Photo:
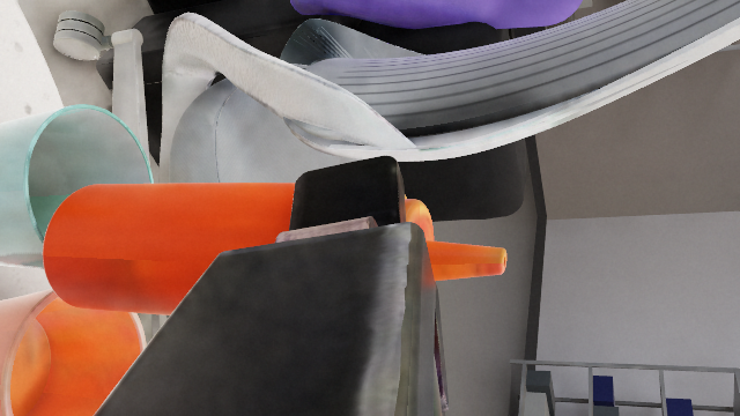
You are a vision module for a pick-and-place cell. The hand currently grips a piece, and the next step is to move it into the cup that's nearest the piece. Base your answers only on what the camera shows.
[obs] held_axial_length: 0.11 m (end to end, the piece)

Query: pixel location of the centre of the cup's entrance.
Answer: (97, 189)

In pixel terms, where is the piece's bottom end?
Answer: (93, 245)

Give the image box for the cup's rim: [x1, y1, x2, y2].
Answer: [27, 108, 152, 270]

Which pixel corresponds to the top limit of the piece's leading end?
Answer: (95, 183)

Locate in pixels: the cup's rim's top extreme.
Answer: (91, 107)

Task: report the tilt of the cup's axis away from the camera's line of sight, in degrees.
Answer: 46

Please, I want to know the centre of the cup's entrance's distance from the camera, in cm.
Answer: 19.7 cm

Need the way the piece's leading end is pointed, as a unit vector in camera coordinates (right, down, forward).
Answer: [-0.92, -0.08, 0.38]

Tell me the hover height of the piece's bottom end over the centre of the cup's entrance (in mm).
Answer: 3.4

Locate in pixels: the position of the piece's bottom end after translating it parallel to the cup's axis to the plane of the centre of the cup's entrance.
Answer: (84, 246)

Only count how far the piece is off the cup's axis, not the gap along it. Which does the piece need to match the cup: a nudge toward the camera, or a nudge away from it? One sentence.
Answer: It needs a nudge away from the camera.

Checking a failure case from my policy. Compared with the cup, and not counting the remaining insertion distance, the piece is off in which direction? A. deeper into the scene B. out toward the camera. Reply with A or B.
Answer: B

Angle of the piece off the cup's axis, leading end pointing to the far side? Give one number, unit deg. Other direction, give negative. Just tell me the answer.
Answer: 1

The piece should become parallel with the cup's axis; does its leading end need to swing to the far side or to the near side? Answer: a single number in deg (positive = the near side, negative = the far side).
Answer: 1
